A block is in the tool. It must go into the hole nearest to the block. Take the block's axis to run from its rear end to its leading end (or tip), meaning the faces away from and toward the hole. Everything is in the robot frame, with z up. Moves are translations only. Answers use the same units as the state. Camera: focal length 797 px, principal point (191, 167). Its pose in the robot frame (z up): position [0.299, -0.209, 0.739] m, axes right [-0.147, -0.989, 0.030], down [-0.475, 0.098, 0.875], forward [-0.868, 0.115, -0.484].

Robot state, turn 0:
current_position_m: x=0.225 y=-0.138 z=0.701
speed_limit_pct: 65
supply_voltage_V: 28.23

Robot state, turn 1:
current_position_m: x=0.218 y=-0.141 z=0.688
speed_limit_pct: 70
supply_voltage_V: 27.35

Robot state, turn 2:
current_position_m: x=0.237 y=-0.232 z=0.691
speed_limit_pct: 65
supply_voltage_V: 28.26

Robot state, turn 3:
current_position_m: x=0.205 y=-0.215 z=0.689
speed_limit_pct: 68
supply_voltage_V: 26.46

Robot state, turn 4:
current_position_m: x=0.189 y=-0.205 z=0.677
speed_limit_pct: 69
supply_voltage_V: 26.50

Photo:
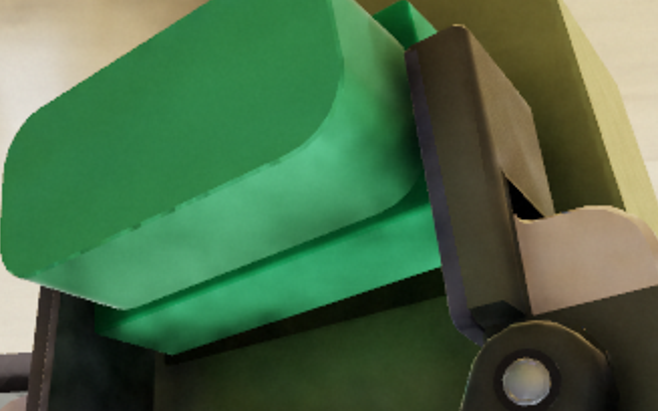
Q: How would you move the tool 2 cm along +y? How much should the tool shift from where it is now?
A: x=0.000 y=0.020 z=0.000

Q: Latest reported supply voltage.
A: 26.50 V

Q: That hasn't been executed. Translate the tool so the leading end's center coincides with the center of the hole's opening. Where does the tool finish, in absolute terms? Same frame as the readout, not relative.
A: x=0.184 y=-0.205 z=0.678
